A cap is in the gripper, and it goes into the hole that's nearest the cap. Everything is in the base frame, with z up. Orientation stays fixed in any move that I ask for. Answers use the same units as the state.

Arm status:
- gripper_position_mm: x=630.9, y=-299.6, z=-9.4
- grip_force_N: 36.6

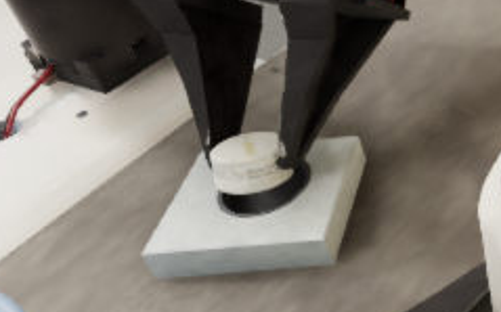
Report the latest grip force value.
36.6 N
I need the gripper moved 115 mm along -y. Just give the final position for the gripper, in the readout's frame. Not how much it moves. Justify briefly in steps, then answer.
Now at x=630.9, y=-299.6, z=-9.4
Move by x=0.0, y=-115.0, z=0.0
x: 630.9 + 0.0 = 630.9
y: -299.6 - 115.0 = -414.6
z: -9.4 + 0.0 = -9.4
Answer: x=630.9, y=-414.6, z=-9.4
